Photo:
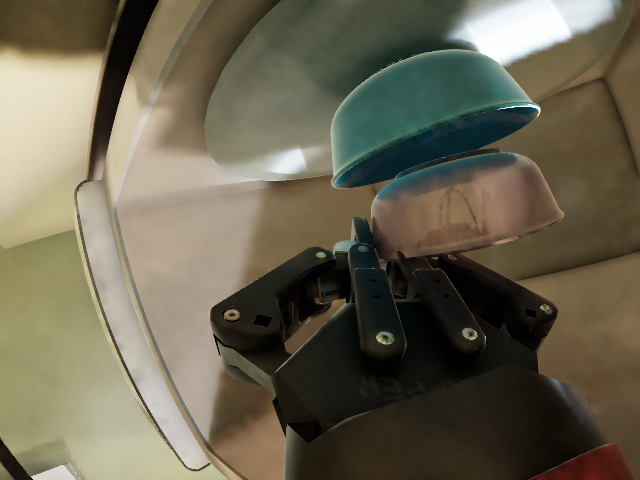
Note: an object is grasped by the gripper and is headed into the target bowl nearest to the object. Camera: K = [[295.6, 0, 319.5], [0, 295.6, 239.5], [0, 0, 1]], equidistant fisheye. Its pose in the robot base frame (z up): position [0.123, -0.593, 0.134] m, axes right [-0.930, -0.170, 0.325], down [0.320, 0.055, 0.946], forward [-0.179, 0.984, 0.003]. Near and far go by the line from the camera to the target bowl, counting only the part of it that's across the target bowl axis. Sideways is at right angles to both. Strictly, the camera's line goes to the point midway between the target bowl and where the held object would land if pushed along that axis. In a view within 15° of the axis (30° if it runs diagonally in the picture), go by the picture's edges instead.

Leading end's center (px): [448, 163]
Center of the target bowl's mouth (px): [437, 151]
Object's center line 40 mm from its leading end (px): [465, 232]
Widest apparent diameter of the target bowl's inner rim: 214 px
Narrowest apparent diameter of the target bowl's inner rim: 36 px
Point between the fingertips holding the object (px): [367, 231]
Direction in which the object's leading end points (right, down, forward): [-0.24, -0.97, -0.03]
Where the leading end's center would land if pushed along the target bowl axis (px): [444, 153]
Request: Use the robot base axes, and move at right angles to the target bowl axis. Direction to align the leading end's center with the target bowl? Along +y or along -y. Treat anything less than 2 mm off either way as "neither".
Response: -y
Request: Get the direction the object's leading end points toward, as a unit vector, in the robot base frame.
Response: [-0.08, -0.04, -1.00]
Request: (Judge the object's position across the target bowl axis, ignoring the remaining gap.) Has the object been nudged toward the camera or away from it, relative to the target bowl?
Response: Away from it
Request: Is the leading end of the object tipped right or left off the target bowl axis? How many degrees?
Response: Right, 5°
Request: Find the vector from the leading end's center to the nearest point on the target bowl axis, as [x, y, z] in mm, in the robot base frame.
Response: [12.6, -10.8, 0.0]
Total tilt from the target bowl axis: 5°
